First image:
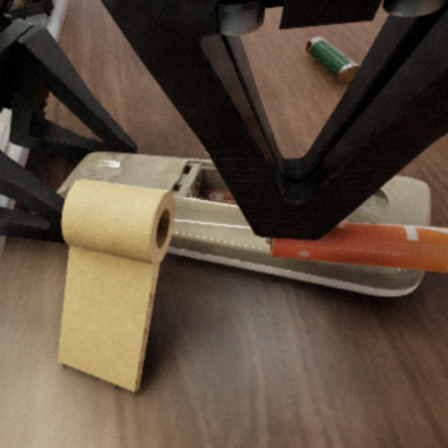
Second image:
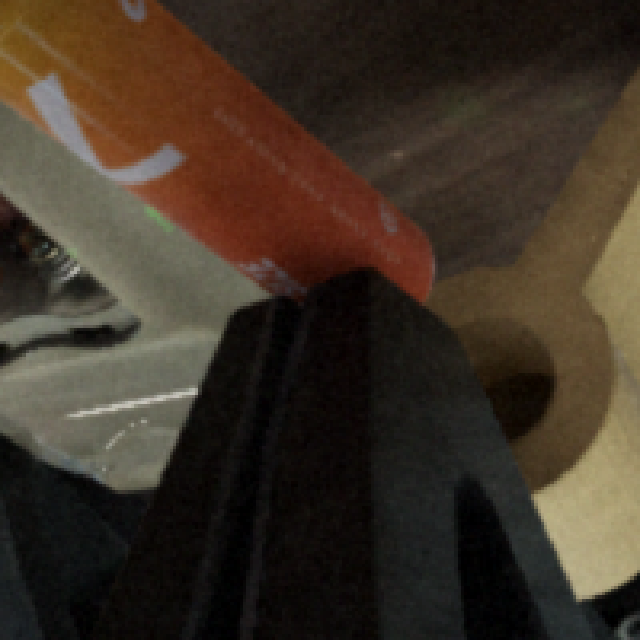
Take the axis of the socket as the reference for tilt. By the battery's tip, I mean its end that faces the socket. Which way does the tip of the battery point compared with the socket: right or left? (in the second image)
Right
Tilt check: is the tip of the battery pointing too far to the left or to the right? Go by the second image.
right
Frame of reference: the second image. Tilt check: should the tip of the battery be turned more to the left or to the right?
left
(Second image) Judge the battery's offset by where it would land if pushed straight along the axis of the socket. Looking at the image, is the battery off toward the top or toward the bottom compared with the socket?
It's off toward the bottom of the image.
